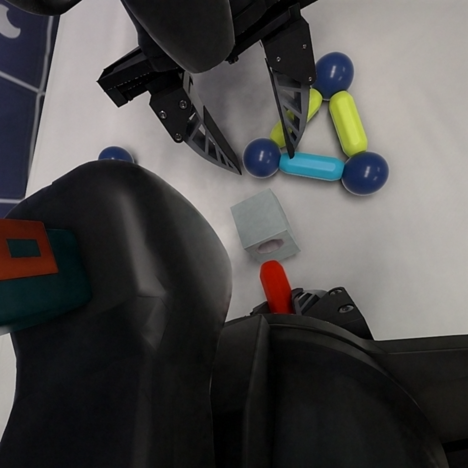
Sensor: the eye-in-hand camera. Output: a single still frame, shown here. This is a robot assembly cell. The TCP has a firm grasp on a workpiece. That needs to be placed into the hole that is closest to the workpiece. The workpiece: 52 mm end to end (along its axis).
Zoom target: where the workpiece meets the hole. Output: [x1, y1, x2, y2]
[210, 220, 330, 340]
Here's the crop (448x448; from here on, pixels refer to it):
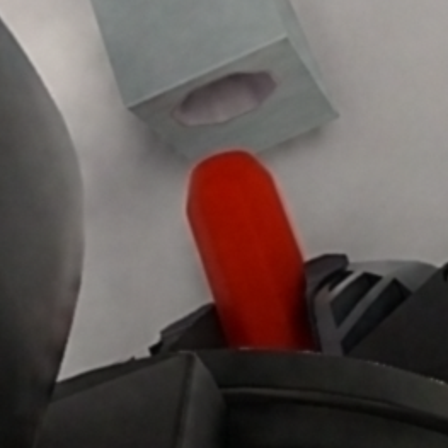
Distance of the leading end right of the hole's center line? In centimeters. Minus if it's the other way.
-0.55
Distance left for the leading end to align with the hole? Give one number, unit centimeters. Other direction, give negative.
-0.55
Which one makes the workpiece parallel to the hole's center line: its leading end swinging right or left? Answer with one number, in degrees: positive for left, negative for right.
0
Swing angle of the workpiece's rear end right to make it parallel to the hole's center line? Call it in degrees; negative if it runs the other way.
0
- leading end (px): (220, 165)
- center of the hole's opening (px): (225, 99)
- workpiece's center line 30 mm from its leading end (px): (272, 311)
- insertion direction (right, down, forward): [-0.26, -0.84, 0.47]
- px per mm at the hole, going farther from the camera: 1.9
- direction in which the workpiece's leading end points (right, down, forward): [-0.24, -0.83, 0.51]
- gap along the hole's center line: 1.23 cm
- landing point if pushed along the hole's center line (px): (200, 110)
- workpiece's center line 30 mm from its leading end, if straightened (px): (273, 312)
